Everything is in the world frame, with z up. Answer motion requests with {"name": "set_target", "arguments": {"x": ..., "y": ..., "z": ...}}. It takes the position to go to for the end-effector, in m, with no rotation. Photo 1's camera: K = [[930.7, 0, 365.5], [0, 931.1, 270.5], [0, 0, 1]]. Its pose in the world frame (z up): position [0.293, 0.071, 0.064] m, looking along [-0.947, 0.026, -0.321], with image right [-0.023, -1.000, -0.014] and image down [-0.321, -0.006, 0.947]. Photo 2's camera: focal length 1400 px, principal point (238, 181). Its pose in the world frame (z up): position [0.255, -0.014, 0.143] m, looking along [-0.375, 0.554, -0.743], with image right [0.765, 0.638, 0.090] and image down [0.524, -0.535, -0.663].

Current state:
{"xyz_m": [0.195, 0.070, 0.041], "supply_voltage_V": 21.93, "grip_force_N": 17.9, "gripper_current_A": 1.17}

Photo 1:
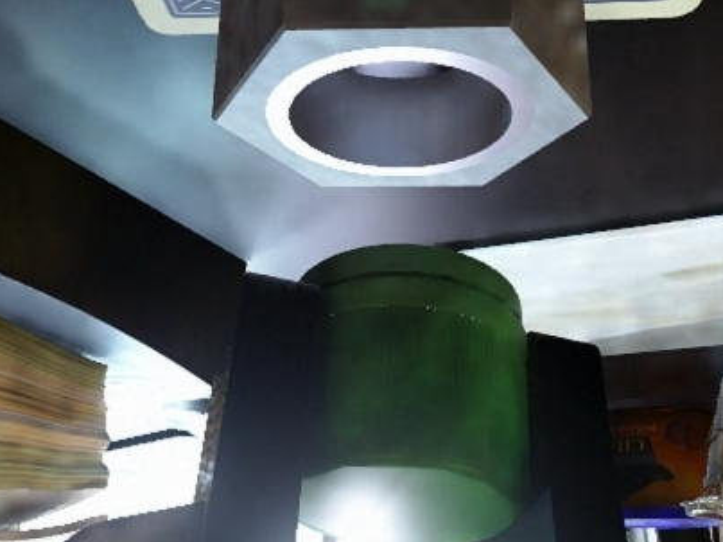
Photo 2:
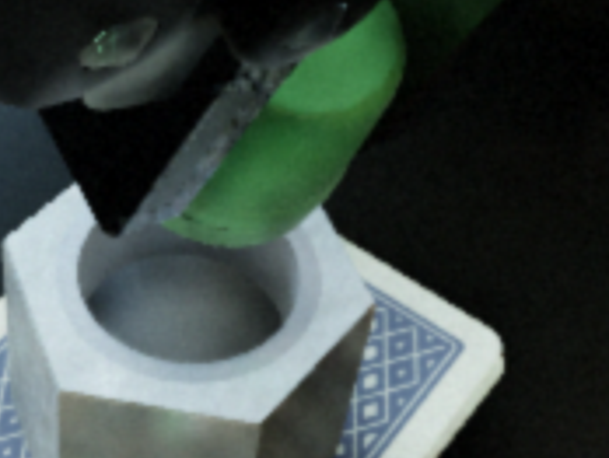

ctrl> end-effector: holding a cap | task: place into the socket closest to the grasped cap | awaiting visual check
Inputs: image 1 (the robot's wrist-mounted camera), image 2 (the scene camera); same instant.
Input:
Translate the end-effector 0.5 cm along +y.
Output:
{"name": "set_target", "arguments": {"x": 0.195, "y": 0.075, "z": 0.041}}
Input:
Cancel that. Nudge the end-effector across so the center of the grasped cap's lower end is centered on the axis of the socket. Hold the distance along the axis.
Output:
{"name": "set_target", "arguments": {"x": 0.193, "y": 0.071, "z": 0.041}}
